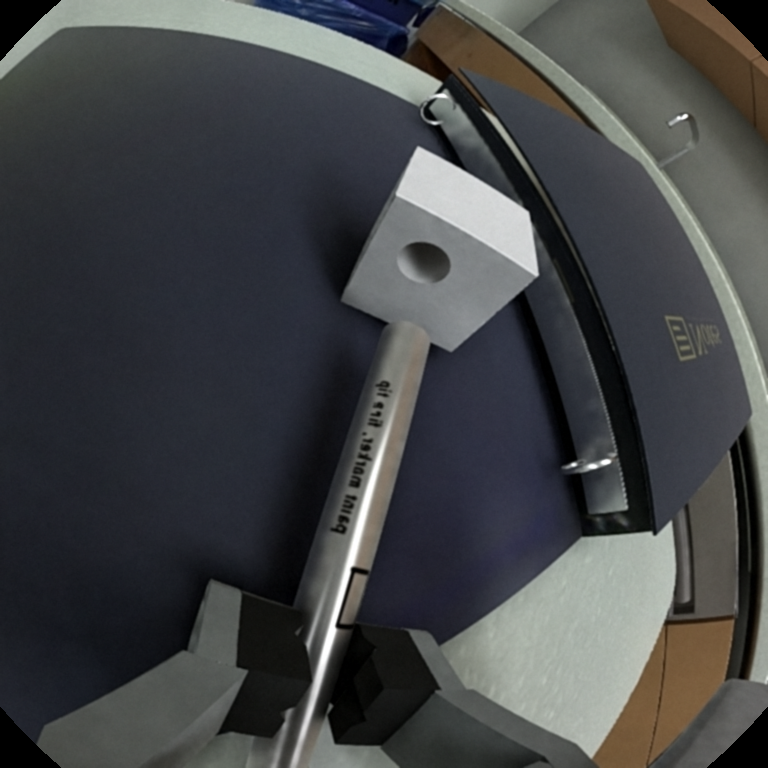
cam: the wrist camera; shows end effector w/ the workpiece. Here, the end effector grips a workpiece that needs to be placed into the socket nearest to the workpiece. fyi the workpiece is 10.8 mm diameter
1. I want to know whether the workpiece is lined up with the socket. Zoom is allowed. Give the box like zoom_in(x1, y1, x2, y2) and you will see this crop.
zoom_in(260, 170, 560, 470)
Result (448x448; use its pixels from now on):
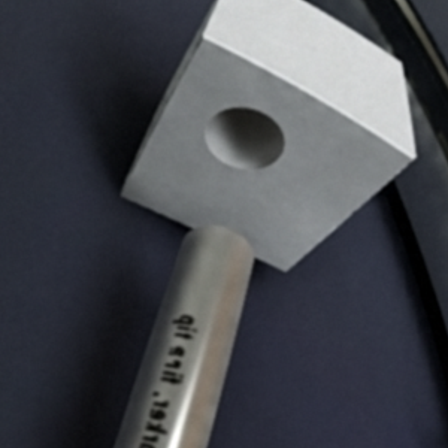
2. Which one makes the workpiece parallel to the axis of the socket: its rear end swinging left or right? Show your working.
Leading end at (219, 245)
20 mm back along its center line: (185, 364)
If it were straight, that would be at (190, 365)
The difference has a component of 5.6 px left
At about 7.77 px/mm, that's 5.6 / 7.77 = 0.7 mm
Its rear end leans asin(0.7 / 20) = 2° that way, so its leading end points right
=> right
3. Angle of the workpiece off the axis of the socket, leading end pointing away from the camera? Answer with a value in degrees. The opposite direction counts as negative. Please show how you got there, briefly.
If it were straight, the workpiece would be seen about 52° from end-on
It's seen about 52° from end-on
Its rear end leans 52 - 52 = 0°
=> 0
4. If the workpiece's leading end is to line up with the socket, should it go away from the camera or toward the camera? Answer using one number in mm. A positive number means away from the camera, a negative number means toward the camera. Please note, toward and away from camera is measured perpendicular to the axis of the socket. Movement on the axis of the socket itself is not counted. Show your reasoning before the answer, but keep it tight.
Leading end at (219, 245), socket at (244, 139)
Gap along the axis ≈ 16.2 mm
Pushed straight in, it lands at (237, 172)
Its miss has a component of 33.9 px away from the camera
Scale that way ≈ 4.53 px/mm
Offset = 33.9 / 4.53 = 7.5 mm
=> -7.5
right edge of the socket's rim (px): (283, 149)
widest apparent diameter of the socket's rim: 81 px
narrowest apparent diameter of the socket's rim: 61 px
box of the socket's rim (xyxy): [204, 107, 284, 169]
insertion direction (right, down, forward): [0.22, -0.84, 0.49]
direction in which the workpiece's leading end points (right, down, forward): [0.26, -0.84, 0.48]
